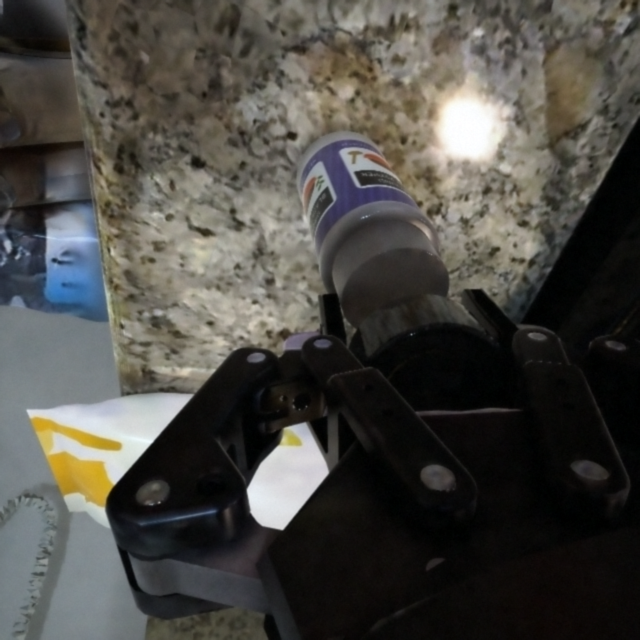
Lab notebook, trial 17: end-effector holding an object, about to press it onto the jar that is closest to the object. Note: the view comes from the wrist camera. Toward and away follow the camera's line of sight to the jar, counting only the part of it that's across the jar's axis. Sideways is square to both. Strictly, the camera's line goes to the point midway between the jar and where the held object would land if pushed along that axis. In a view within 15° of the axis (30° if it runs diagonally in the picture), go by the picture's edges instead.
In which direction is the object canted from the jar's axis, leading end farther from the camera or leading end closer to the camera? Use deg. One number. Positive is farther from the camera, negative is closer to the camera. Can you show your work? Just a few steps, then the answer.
Leading end at [416, 359]
20 mm back along its center line: [433, 394]
If it were straight, that would be at [437, 408]
The difference has a component of 12.1 px closer to the camera
At about 2.12 px/mm, that's 12.1 / 2.12 = 5.7 mm
Its back end leans asin(5.7 / 20) = 17° that way, so its leading end points farther from the camera
So: +17
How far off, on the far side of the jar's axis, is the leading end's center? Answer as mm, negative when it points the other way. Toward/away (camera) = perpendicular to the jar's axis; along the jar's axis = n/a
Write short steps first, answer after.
Leading end at [416, 359], jar at [395, 295]
Gap along the axis ≈ 24.3 mm
Pushed straight on, it lands at [395, 312]
Its miss has a component of 14.5 px farther from the camera
Scale that way ≈ 2.1 px/mm
Offset = 14.5 / 2.1 = 6.9 mm
So: +6.9
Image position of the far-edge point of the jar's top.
[411, 331]
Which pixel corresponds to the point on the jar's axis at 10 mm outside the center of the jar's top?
[404, 313]
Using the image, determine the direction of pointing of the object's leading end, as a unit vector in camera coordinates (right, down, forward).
[-0.05, -0.41, 0.91]
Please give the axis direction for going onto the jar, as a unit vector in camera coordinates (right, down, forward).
[-0.15, -0.63, 0.76]
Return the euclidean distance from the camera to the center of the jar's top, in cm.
16.0 cm
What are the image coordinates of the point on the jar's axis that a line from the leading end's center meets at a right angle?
[417, 342]
